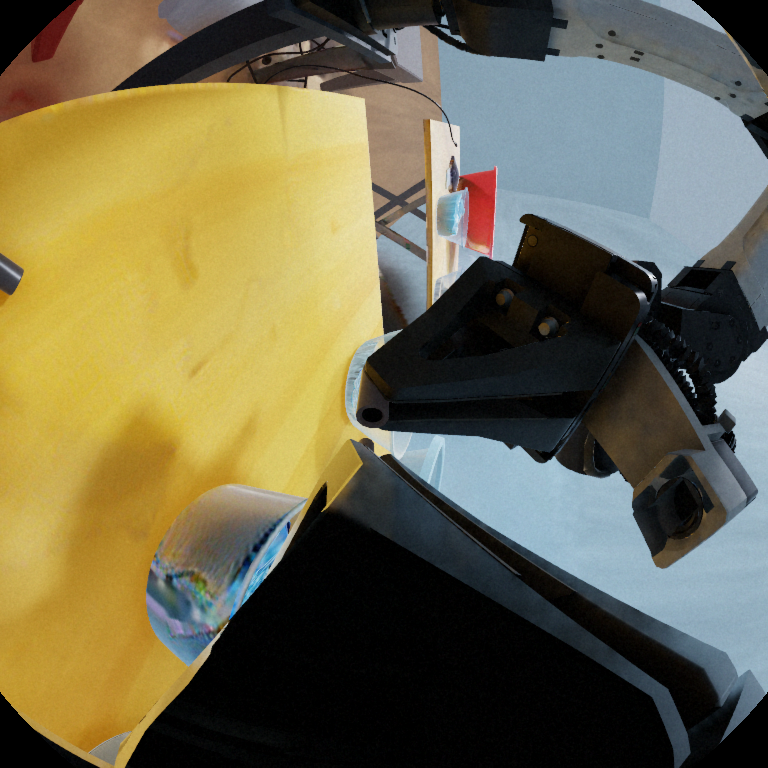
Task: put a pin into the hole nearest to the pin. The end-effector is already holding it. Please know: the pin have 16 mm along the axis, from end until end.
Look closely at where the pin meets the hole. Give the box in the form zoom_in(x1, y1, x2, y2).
zoom_in(300, 390, 400, 490)
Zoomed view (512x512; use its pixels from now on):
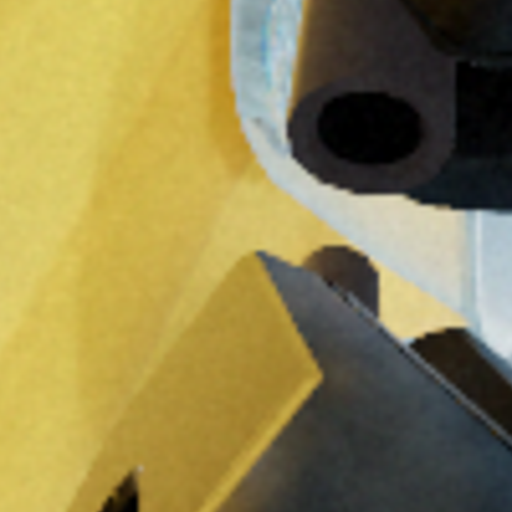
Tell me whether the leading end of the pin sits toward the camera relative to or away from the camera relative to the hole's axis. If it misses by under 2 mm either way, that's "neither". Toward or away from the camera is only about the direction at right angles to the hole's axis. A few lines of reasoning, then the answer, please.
Leading end at (337, 282), hole at (368, 137)
Gap along the axis ≈ 2.1 mm
Pushed straight in, it lands at (340, 253)
Its miss has a component of 118.2 px away from the camera
Scale that way ≈ 13.1 px/mm
Offset = 118.2 / 13.1 = 9.0 mm
Answer: Away
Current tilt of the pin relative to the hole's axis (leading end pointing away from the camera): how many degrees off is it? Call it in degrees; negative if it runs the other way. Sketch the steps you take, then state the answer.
Leading end at (337, 282)
10 mm back along its center line: (326, 380)
If it were straight, that would be at (322, 433)
The difference has a component of 42.2 px toward the camera
At about 12.05 px/mm, that's 42.2 / 12.05 = 3.5 mm
Its tail end leans asin(3.5 / 10) = 20° that way, so its leading end points away from the camera
Answer: +20
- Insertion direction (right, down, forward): [0.04, -0.63, 0.78]
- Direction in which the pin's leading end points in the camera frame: [0.01, -0.31, 0.95]
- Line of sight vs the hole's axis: 44°
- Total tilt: 20°
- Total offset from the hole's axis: 9.1 mm
